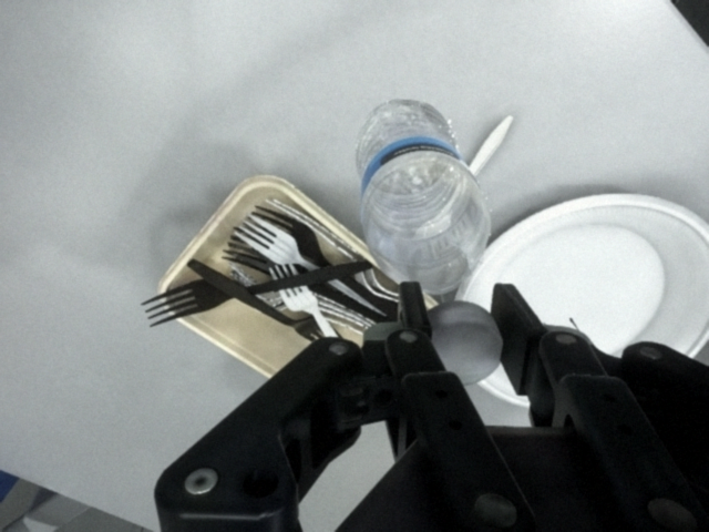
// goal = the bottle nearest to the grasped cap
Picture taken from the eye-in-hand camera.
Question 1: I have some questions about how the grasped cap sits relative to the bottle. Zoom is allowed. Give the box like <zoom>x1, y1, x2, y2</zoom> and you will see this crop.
<zoom>340, 230, 550, 440</zoom>
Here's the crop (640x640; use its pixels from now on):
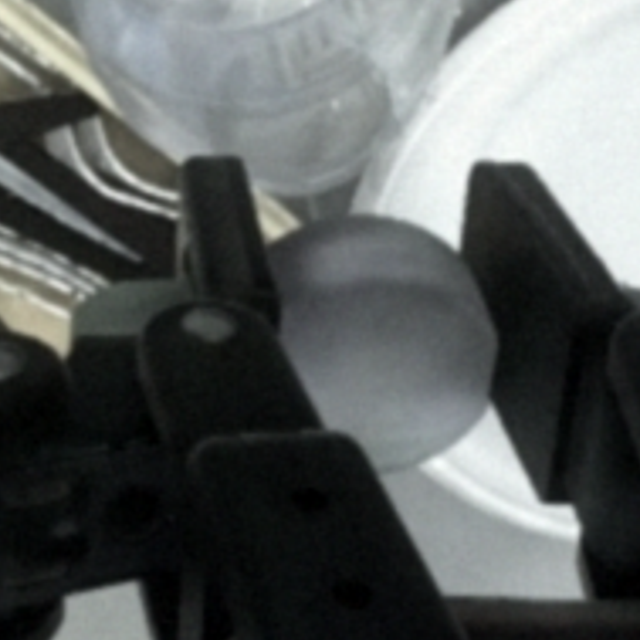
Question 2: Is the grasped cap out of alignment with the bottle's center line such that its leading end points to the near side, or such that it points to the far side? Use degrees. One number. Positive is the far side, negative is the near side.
-1
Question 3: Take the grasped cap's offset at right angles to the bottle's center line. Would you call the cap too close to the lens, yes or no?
No
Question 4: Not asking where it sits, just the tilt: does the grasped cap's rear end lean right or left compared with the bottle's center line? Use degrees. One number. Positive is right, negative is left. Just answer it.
0
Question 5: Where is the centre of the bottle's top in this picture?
x=307, y=152
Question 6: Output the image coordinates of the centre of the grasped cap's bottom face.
x=347, y=314
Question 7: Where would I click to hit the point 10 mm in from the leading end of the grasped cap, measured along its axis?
x=363, y=371
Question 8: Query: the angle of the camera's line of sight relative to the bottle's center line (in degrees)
33 deg
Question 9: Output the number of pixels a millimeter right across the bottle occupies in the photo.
7.8
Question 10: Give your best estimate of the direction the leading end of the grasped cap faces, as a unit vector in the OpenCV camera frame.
[0.00, -0.51, 0.86]
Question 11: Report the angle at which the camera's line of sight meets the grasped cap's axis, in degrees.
41 deg
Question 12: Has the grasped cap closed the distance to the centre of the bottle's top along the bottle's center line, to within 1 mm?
no
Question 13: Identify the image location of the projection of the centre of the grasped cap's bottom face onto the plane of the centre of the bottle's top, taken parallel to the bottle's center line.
x=313, y=191
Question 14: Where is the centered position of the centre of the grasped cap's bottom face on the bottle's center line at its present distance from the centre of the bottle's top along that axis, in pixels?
x=341, y=272
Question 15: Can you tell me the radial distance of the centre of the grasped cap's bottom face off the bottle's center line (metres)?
0.006 m
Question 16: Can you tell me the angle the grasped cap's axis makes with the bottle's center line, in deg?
1 deg
